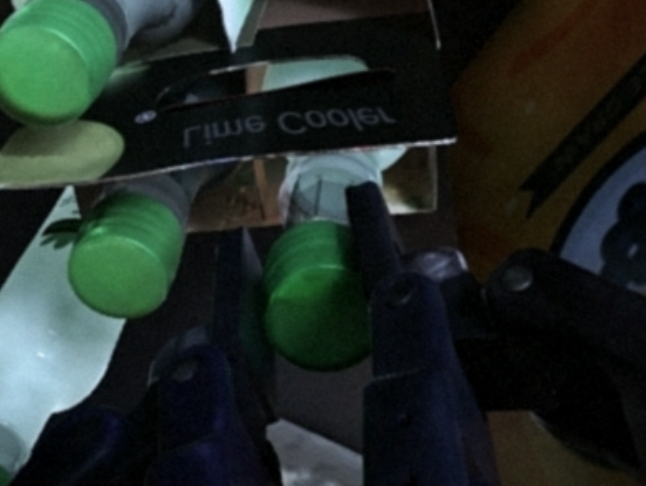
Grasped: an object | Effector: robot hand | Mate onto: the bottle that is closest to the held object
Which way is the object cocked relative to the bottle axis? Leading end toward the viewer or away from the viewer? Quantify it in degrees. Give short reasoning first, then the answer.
Leading end at (321, 271)
10 mm back along its center line: (323, 299)
If it were straight, that would be at (317, 304)
The difference has a component of 5.3 px toward the viewer
At about 3.86 px/mm, that's 5.3 / 3.86 = 1.4 mm
Its back end leans asin(1.4 / 10) = 8° that way, so its leading end points away from the viewer
So: away, 8 deg
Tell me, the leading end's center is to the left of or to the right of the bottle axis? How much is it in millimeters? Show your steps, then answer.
Leading end at (321, 271), bottle at (326, 249)
Gap along the axis ≈ 7.4 mm
Pushed straight on, it lands at (323, 249)
Its miss has a component of 2.9 px to the left
Scale that way ≈ 4.49 px/mm
Offset = 2.9 / 4.49 = 0.6 mm
So: left, 0.6 mm
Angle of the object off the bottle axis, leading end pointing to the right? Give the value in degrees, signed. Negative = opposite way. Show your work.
Leading end at (321, 271)
10 mm back along its center line: (323, 299)
If it were straight, that would be at (317, 304)
The difference has a component of 5.7 px to the right
At about 4.92 px/mm, that's 5.7 / 4.92 = 1.2 mm
Its back end leans asin(1.2 / 10) = 7° that way, so its leading end points to the left
So: -7
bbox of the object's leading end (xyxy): [262, 217, 379, 323]
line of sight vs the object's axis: 32 deg
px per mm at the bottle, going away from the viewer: 3.6
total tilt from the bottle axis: 10 deg
